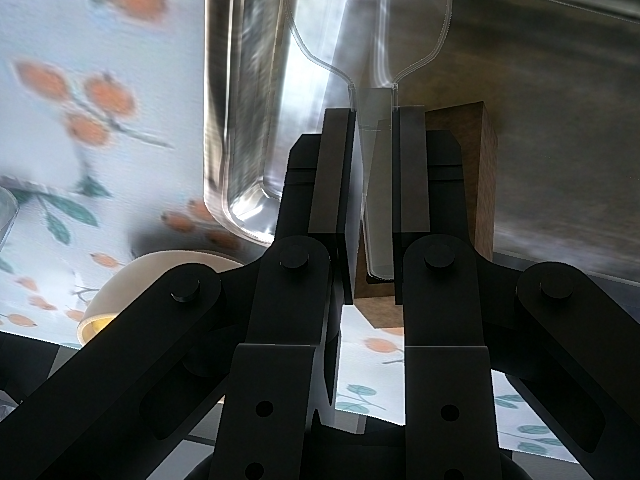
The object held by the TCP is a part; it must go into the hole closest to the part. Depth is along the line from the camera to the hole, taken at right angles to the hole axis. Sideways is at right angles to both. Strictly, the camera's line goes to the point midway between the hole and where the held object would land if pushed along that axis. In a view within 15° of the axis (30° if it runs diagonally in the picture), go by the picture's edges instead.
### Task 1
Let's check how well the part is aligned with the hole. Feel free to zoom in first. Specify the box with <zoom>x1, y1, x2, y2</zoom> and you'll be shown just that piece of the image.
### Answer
<zoom>270, 190, 430, 350</zoom>
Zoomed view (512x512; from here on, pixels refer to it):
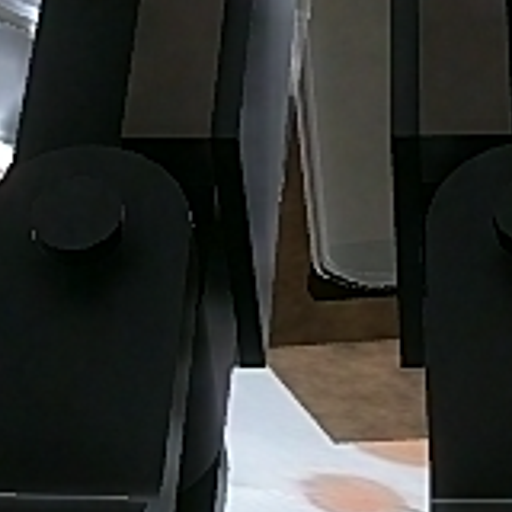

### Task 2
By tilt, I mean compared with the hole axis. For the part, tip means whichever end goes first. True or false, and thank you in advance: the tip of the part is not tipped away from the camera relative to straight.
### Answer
False

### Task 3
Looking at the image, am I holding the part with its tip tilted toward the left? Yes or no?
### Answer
Yes

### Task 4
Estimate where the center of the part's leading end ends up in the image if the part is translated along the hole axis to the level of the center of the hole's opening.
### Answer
[384, 298]

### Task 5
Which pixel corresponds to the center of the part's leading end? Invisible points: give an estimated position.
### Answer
[373, 284]

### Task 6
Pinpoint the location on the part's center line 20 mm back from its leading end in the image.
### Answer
[366, 180]

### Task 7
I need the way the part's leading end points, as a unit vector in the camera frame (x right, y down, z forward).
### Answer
[0.11, 0.50, 0.86]

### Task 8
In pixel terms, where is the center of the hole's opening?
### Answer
[382, 267]

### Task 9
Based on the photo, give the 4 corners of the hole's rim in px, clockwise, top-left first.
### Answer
[313, 245], [460, 232], [454, 291], [304, 302]

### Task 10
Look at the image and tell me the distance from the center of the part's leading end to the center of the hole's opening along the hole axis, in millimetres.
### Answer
3

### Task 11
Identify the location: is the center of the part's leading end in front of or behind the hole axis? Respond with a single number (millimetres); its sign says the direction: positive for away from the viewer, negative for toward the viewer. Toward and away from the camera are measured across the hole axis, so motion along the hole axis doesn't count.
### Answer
-3
